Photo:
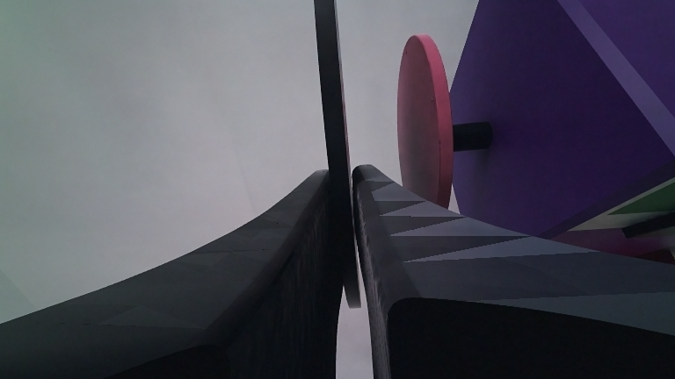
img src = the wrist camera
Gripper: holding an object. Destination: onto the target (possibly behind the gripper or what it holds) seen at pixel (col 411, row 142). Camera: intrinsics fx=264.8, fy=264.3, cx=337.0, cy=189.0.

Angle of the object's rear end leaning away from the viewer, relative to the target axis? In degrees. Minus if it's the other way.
-2
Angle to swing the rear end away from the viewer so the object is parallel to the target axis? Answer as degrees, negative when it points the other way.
2
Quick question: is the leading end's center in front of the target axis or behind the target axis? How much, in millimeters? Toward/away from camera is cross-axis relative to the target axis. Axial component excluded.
Hard to tell from this view: somewhere between 0 mm and 11 mm behind. A closer look or another angle would help.
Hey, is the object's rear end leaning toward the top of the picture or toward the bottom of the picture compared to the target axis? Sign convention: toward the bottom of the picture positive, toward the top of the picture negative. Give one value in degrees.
0
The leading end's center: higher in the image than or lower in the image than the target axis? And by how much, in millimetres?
Higher, 6 mm
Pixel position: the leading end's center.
x=347, y=136
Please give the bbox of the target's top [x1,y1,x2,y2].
[397, 34, 439, 237]
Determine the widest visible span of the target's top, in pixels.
203 px
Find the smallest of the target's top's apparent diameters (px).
41 px
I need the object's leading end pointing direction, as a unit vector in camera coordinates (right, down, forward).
[0.99, -0.08, -0.06]
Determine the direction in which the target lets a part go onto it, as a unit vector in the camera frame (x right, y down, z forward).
[0.99, -0.08, -0.09]
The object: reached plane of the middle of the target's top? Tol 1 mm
No
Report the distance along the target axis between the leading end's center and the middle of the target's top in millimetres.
29 mm
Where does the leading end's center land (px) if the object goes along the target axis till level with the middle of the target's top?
x=408, y=130
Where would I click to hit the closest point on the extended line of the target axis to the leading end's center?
x=347, y=148
